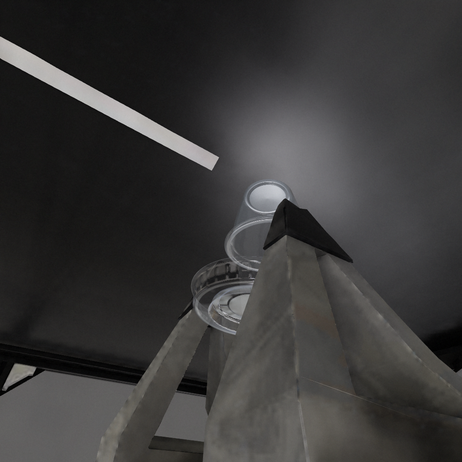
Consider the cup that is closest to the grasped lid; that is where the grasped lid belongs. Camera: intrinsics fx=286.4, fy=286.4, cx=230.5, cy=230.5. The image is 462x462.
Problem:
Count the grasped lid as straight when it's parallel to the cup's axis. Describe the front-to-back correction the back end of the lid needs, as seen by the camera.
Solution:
Leaning away from the camera
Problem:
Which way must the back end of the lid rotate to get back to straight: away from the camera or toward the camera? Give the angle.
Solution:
Away from the camera, 2°
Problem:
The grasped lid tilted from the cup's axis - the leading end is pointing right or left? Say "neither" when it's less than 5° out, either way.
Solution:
neither
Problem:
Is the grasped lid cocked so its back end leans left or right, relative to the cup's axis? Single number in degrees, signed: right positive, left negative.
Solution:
-3
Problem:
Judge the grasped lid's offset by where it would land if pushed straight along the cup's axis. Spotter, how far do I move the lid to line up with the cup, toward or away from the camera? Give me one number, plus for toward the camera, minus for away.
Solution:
-15.4 mm
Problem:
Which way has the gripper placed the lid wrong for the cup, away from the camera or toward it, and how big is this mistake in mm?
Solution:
Toward the camera, 15.4 mm.
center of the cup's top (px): (270, 249)
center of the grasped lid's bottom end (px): (255, 295)
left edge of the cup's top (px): (224, 250)
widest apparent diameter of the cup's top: 93 px
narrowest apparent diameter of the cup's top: 54 px
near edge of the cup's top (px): (270, 217)
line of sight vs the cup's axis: 54°
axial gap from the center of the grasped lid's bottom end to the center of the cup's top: 31.9 mm
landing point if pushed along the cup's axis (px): (254, 228)
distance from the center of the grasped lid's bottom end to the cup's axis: 16.8 mm
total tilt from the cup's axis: 4°
